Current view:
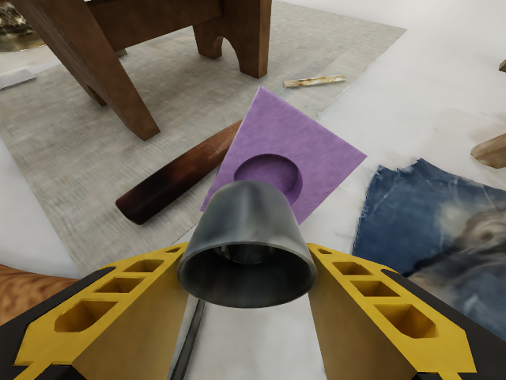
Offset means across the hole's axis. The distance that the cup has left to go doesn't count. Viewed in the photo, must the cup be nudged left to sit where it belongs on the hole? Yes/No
No

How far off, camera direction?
3.9 mm too close to the camera.

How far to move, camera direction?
3.9 mm away from the camera.

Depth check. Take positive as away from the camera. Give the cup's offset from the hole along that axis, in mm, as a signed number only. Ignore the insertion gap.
-3.9

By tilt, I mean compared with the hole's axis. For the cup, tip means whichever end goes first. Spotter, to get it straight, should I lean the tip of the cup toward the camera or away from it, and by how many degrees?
Away from the camera, 4°
